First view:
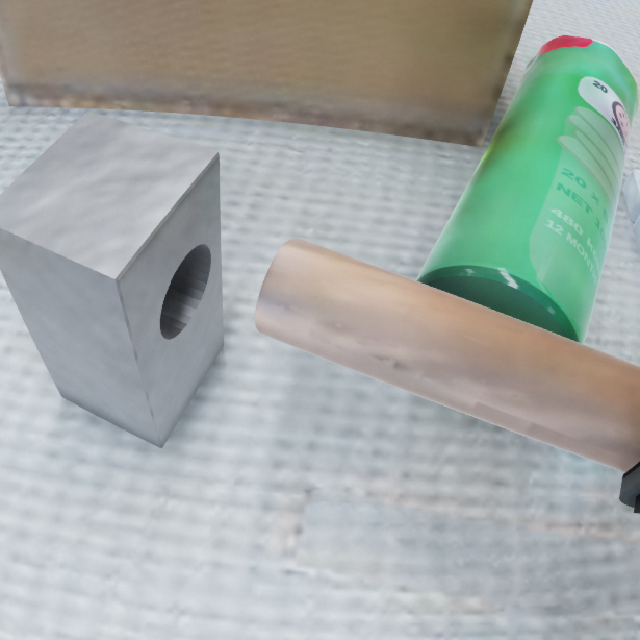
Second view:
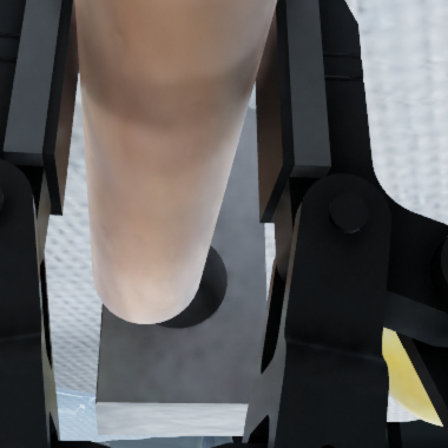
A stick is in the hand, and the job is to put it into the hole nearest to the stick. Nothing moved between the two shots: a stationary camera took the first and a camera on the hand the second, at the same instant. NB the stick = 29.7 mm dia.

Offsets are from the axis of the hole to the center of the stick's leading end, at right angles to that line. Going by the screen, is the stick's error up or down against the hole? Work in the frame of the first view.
The error is up on the screen.
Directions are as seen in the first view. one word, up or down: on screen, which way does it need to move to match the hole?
down
